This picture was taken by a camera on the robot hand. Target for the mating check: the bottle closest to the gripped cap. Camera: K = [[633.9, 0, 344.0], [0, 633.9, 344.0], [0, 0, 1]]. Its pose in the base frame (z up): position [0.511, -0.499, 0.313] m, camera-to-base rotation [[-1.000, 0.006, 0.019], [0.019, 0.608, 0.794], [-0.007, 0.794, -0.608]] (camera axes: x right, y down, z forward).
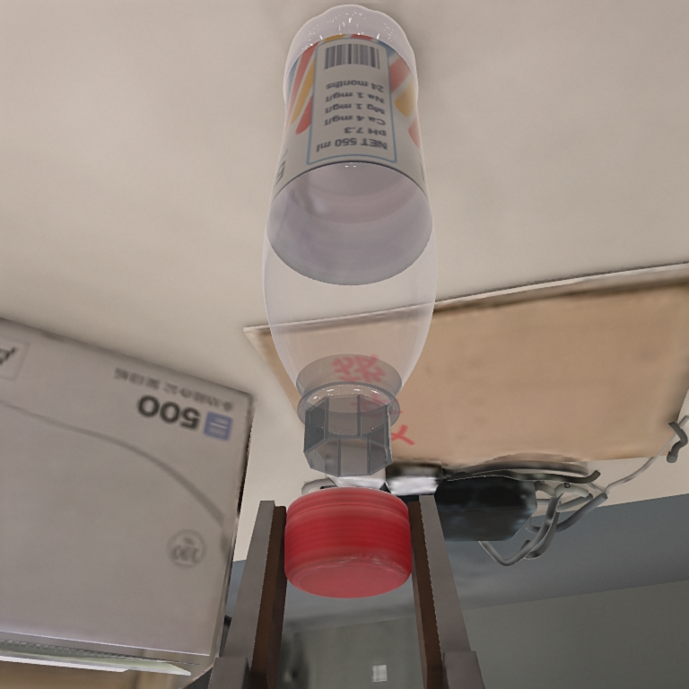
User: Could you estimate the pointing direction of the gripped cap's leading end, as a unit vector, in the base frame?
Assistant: [0.02, 0.00, -1.00]
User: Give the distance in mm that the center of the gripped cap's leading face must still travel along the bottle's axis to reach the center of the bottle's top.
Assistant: 21 mm
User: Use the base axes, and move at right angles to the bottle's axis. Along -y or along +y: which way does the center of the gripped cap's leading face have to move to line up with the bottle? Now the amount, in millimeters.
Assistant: +y, 10 mm
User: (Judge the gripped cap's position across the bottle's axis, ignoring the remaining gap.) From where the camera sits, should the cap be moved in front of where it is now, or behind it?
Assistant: behind
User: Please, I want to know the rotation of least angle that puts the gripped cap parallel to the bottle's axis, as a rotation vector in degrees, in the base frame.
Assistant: [0, 1, 0]
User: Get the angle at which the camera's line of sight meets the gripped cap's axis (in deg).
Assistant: 67 degrees
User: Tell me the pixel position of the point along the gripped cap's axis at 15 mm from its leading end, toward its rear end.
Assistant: (348, 569)
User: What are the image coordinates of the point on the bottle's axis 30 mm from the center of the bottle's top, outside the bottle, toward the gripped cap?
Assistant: (348, 559)
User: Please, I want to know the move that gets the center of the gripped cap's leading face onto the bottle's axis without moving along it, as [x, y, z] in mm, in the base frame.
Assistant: [0.0, 10.5, 0.0]
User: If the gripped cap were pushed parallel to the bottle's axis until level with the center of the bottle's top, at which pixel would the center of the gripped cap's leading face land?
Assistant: (347, 440)
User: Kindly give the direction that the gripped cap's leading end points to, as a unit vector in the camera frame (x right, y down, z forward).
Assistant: [-0.01, -0.79, 0.61]
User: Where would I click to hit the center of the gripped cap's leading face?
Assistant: (347, 512)
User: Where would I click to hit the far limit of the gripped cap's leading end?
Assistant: (347, 534)
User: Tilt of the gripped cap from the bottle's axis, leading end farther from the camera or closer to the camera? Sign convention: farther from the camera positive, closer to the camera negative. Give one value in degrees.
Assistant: 0
